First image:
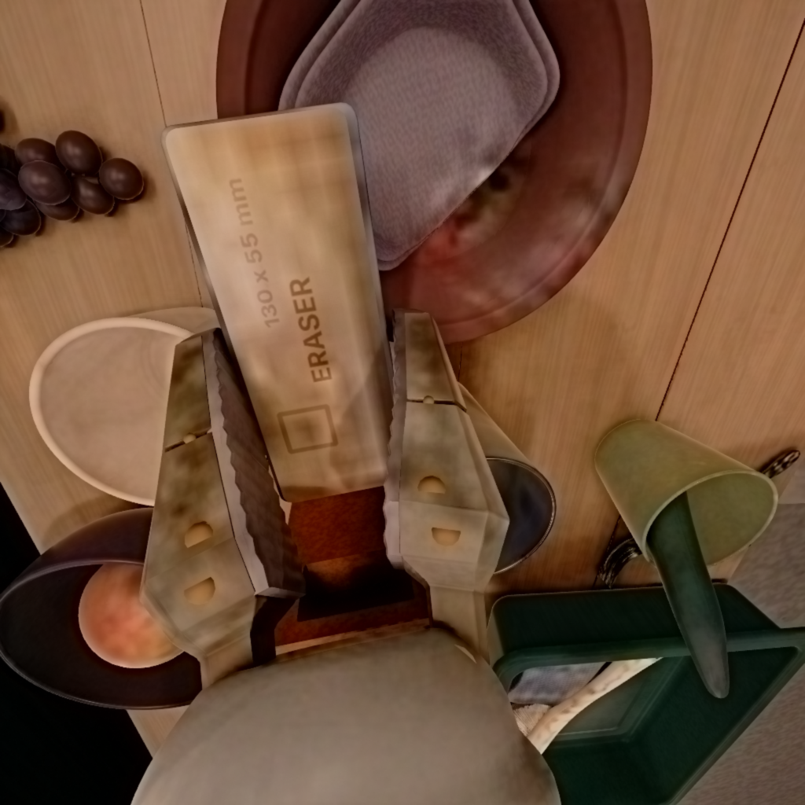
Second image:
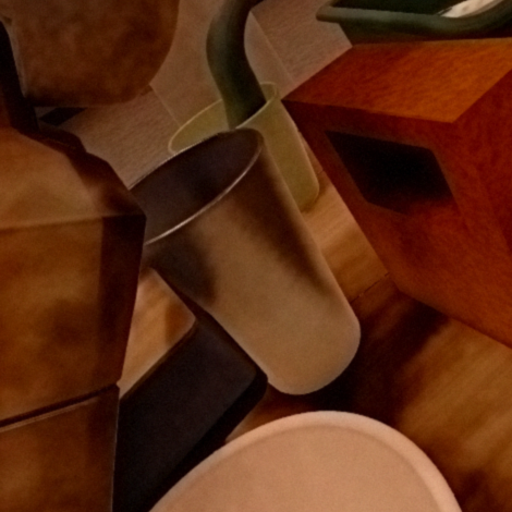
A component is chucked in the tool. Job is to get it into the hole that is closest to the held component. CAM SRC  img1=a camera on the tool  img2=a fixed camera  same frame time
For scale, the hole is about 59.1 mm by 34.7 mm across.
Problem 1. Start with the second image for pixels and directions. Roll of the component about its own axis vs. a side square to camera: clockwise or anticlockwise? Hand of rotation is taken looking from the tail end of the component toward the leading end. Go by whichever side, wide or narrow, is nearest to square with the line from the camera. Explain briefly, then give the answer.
Across its leading end, its midline runs from (170, 287) to (239, 344)
Square to the camera, that would run from (168, 283) to (244, 350)
So it's rolled about 28° clockwise
So: clockwise

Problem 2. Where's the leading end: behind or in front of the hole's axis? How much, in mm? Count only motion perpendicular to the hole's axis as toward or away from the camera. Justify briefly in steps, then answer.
The second image: leading end at (206, 317), hole at (392, 179)
The first image: leading end at (348, 472), hole at (355, 580)
Let g be the gap along the axis, d the offset away from the second image's camera, and s the offset downward in the second image
s ≈ -6.9 mm
In the second image it looks 69.3 mm out along the axis: 0.92 g + 0.4 d + 0.01 s = 69.3
In the first image it looks 11.0 mm across the axis (right is positive): 0.96 d - 0.29 s = 11.0
Solving: g = 71.3 mm, d = 9.4 mm
So: 9.4 mm behind

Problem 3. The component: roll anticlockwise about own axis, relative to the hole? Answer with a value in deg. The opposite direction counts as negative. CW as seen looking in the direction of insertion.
1

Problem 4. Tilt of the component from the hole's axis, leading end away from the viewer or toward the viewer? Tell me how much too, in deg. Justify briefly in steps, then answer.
If it were straight, the component would be seen about 90° from end-on
It's seen about 93° from end-on
Its tail end leans 93 - 90 = 3° away from the viewer, so its leading end points toward the viewer
So: 3° toward

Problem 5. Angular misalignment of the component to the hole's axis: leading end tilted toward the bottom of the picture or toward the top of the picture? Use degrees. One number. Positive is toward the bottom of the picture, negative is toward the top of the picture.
-4

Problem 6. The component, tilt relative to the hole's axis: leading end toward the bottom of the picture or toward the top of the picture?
up

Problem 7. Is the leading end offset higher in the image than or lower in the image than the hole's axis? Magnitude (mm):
6.9 mm higher

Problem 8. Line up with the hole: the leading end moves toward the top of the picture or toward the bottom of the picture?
down
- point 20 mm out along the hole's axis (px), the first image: (347, 555)
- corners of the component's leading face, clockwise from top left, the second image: (148, 262), (212, 315), (274, 381), (198, 320)
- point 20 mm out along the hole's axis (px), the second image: (351, 218)
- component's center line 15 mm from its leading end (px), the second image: (167, 356)
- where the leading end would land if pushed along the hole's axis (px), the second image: (371, 172)
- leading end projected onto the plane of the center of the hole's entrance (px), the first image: (377, 578)
